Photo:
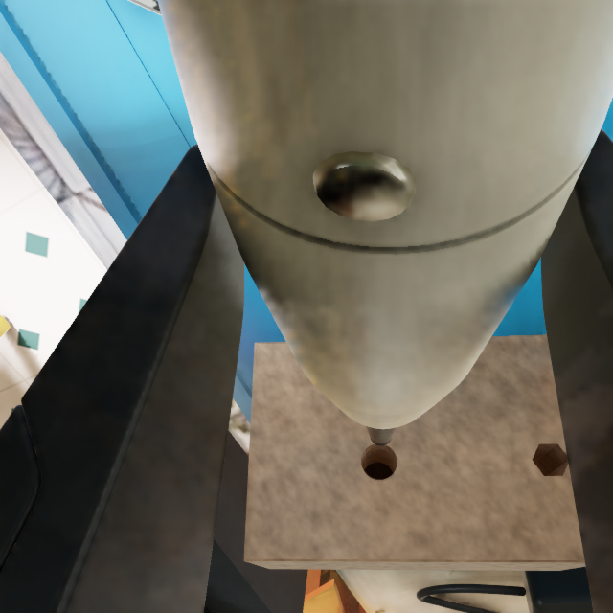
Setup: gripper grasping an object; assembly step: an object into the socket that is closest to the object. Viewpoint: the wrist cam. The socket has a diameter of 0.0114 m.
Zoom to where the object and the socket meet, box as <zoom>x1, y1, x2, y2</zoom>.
<zoom>320, 390, 430, 500</zoom>
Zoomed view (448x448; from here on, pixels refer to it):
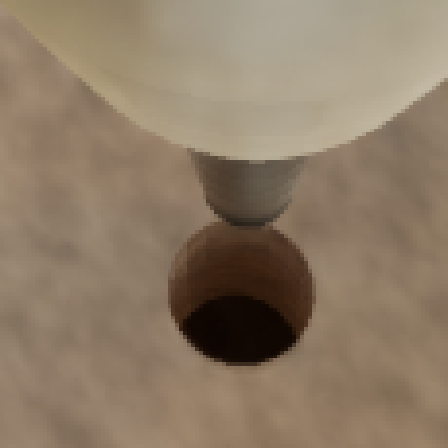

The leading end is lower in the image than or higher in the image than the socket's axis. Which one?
higher

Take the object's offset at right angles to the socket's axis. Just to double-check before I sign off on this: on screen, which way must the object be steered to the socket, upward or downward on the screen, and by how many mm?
Downward, 2.2 mm

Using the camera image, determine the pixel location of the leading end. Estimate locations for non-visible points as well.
(248, 182)

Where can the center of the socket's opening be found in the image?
(240, 291)

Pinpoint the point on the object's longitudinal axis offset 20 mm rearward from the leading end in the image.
(250, 106)

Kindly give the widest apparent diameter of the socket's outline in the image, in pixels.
149

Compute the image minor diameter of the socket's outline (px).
143

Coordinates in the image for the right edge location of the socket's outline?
(314, 289)

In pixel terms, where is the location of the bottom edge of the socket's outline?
(244, 366)

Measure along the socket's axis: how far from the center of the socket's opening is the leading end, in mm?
Can't tell exactly from nearly end-on: probably 14 to 35 mm. A side view would settle it.

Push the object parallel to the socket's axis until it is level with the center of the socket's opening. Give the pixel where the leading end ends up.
(243, 263)

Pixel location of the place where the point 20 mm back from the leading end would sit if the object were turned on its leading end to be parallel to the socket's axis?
(252, 104)
